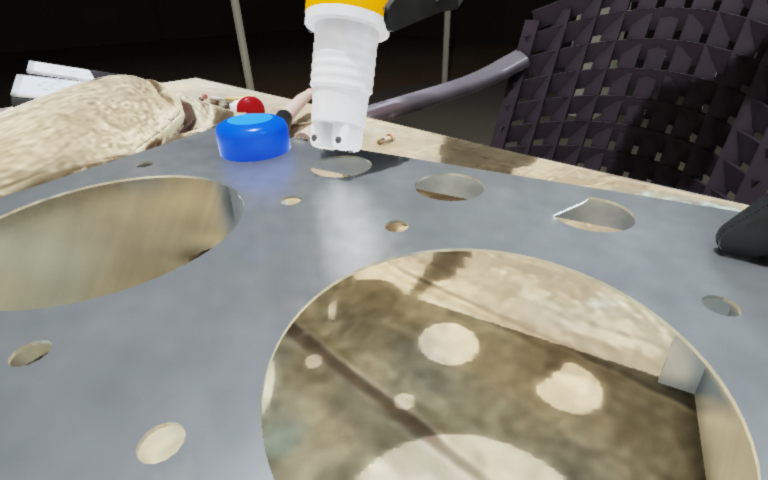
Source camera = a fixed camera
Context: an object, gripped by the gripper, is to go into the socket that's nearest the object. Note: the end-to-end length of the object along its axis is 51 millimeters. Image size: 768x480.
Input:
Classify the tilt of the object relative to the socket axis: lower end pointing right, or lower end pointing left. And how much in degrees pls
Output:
11 degrees left
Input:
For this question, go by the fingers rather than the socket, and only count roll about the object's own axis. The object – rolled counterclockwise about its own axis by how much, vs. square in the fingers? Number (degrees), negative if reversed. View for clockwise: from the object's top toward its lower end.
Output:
-2
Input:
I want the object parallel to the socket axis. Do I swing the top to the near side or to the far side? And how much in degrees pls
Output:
20 degrees to the near side
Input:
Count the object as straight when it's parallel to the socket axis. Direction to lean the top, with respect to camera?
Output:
Toward the camera.
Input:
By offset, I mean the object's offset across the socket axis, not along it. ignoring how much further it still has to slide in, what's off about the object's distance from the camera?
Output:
it's too close
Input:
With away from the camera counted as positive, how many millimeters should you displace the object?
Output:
6.2 mm
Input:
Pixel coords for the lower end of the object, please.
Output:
[335, 150]
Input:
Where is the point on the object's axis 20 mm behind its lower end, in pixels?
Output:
[341, 88]
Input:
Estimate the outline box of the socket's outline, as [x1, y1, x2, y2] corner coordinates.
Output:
[310, 155, 371, 177]
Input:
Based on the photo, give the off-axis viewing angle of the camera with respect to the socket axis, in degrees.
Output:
70
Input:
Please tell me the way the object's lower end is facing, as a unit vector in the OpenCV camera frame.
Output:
[-0.12, 0.98, 0.16]
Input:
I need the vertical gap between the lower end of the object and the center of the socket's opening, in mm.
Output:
7.7
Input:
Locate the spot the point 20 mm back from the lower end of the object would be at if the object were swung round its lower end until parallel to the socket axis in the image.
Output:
[329, 88]
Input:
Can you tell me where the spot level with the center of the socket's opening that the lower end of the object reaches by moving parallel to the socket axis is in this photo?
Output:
[337, 172]
